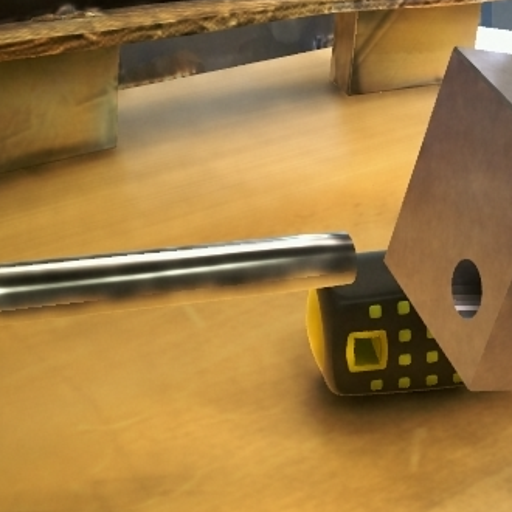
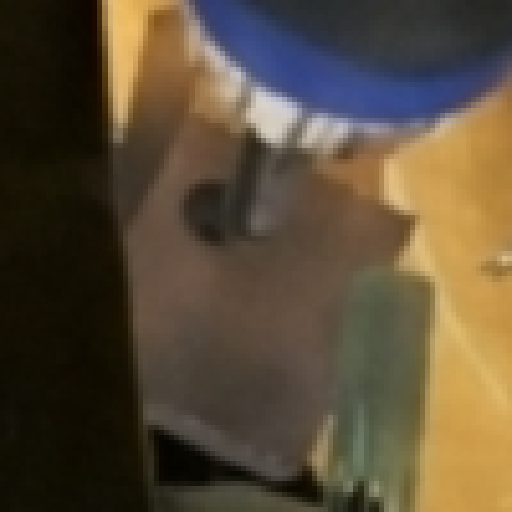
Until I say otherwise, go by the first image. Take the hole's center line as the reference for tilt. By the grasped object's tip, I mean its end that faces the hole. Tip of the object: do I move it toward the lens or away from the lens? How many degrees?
Away from the lens, 4.0°

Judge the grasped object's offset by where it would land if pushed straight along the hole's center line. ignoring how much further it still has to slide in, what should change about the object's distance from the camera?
make it closer

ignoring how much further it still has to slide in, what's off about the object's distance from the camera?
it's too far

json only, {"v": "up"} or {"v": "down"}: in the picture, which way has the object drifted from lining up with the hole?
{"v": "up"}

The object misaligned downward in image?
No

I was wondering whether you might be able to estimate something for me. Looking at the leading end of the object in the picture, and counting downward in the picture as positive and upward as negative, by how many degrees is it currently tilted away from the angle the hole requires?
-6.3°
